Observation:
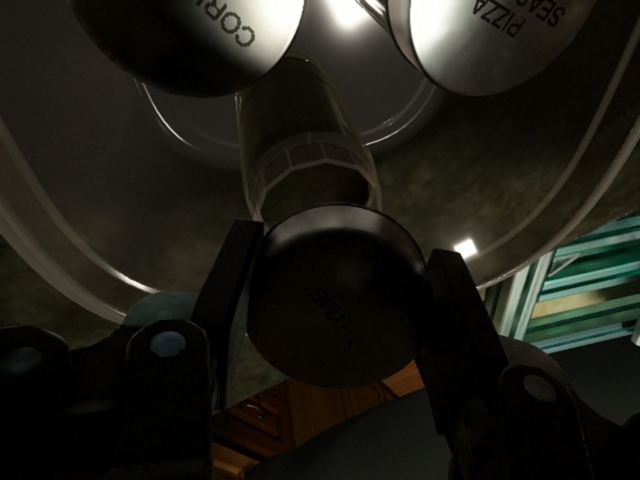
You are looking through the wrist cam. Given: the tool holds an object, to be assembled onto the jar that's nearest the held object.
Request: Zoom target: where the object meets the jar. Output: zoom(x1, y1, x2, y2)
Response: zoom(150, 50, 510, 410)
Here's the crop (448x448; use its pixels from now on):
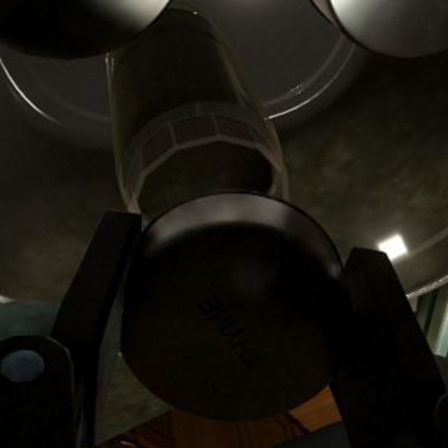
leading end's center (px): (233, 291)
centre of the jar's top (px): (210, 207)
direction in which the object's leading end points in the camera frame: [0.05, -0.42, 0.91]
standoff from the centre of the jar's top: 22.5 mm
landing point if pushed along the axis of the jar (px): (213, 221)
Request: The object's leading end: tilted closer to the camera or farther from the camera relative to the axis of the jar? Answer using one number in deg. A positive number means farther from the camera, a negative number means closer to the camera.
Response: +19
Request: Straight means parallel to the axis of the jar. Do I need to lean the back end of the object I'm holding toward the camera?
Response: No.
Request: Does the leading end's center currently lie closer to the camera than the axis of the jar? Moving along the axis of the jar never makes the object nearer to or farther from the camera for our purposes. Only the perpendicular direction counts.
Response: no
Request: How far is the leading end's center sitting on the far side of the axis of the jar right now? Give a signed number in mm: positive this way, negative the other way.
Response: +4.5
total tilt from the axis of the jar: 21 deg
